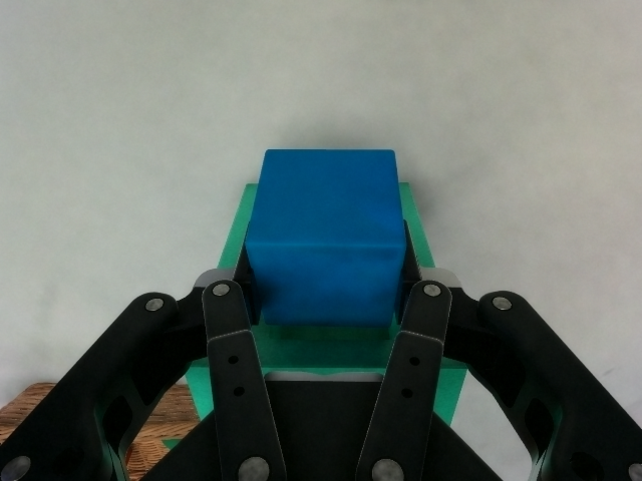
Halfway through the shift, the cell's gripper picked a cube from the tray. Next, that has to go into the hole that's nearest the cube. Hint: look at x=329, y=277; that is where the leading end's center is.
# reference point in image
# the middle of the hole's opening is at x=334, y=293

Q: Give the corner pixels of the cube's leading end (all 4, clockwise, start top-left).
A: x=278, y=234, x=384, y=236, x=391, y=329, x=264, y=326

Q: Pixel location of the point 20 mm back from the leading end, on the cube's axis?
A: x=328, y=247

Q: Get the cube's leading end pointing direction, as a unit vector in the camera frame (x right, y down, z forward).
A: [0.03, 0.67, 0.74]

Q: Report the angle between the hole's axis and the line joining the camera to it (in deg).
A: 47

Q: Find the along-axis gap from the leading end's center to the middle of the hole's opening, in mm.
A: 9

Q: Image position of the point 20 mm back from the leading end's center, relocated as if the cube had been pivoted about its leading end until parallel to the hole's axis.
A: x=328, y=240

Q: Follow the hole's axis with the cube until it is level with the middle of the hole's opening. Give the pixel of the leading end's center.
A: x=329, y=293

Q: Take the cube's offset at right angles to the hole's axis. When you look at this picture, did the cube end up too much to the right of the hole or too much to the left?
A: left

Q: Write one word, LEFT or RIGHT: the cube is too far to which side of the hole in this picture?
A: LEFT

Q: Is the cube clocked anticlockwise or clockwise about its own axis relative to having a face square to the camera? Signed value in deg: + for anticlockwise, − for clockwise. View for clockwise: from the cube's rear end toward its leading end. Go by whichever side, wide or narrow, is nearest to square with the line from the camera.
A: -3

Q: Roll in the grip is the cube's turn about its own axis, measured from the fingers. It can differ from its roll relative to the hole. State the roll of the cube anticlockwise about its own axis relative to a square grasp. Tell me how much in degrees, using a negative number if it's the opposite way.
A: -1

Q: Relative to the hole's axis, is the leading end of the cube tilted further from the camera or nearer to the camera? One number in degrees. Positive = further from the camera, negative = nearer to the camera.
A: 12

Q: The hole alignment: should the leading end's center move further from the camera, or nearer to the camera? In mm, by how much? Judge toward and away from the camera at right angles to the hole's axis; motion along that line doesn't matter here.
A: 0 mm
